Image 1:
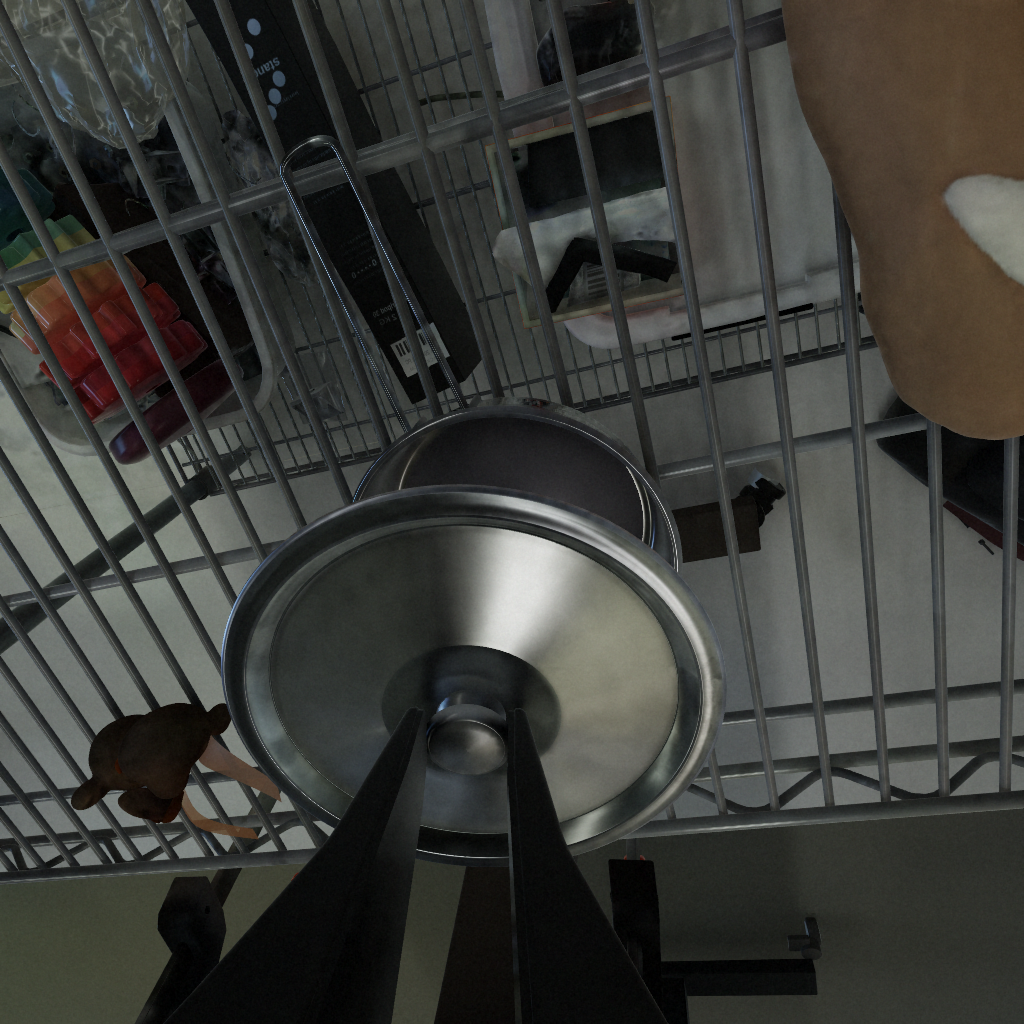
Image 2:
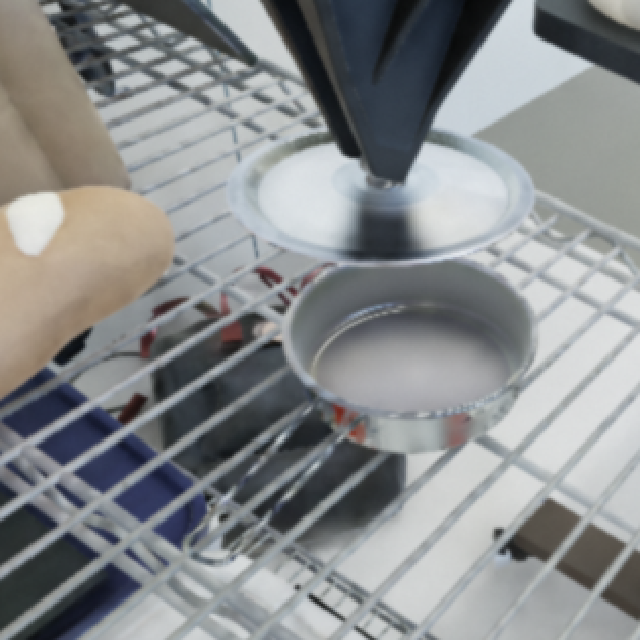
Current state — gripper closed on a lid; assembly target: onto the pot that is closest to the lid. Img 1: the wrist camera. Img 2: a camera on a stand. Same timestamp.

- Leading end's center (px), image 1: (473, 697)
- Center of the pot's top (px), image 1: (508, 571)
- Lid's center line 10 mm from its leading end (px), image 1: (468, 735)
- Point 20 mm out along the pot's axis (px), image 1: (498, 610)
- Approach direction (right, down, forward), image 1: [0.13, -0.44, 0.89]
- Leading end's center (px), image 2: (387, 193)
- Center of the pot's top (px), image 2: (415, 324)
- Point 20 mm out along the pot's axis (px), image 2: (414, 285)
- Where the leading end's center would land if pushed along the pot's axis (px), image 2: (394, 330)
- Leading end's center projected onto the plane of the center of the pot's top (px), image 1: (513, 545)
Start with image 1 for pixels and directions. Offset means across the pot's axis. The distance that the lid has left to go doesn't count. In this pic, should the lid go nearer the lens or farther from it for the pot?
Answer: Farther
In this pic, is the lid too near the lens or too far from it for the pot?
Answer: Too near
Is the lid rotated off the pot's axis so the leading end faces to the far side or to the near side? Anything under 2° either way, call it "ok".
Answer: ok
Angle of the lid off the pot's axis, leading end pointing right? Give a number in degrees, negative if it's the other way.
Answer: -6
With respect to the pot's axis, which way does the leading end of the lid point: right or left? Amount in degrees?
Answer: 6° left
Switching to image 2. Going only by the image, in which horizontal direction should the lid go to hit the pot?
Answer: Rightward
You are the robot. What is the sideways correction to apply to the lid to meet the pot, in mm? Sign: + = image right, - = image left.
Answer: +8.0 mm
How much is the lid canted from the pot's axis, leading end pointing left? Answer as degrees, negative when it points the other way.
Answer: -1
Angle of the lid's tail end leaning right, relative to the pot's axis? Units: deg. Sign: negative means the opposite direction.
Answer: -1
